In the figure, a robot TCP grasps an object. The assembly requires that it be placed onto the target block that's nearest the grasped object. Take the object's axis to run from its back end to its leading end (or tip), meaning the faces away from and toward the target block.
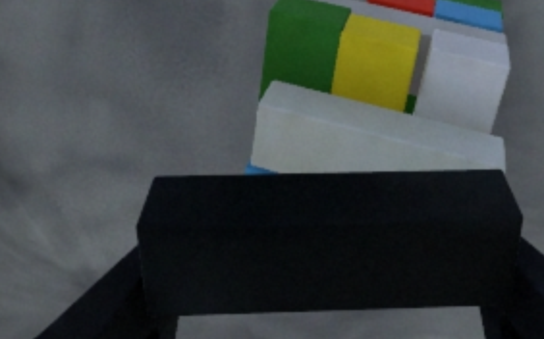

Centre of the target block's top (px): (373, 72)
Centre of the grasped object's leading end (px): (330, 214)
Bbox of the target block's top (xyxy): [329, 30, 419, 113]
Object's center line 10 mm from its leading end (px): (332, 267)
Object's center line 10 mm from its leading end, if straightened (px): (314, 266)
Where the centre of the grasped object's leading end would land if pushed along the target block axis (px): (370, 81)
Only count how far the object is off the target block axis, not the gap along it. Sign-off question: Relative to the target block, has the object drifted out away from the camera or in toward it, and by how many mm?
Out away from the camera, 2.3 mm
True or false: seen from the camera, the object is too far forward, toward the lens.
False
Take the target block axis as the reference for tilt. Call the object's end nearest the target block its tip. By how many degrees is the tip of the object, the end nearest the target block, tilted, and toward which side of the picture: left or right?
13.7° to the left
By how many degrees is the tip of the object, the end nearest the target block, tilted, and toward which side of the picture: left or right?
13.7° to the left
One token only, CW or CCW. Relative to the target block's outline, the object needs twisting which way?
CW
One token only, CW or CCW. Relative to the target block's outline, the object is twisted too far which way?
CCW
